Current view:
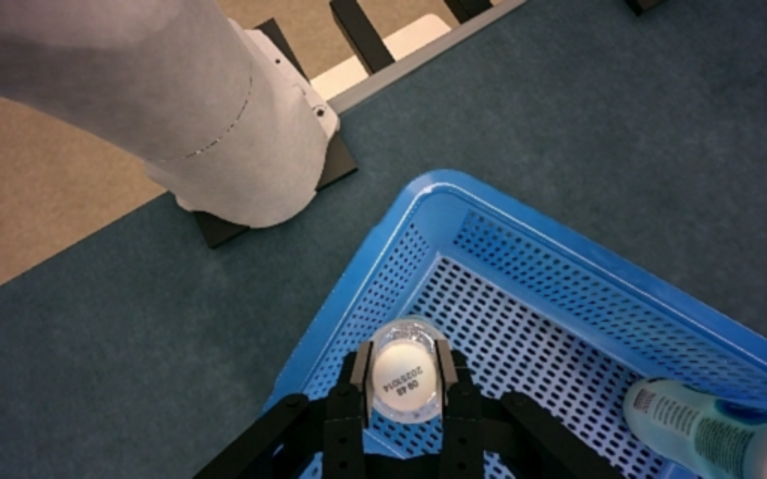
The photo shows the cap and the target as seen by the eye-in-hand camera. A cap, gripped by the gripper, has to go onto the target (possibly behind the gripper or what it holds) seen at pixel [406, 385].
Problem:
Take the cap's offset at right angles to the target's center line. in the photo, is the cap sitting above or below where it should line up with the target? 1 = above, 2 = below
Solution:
1
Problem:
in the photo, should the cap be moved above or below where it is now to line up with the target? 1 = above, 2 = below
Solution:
2
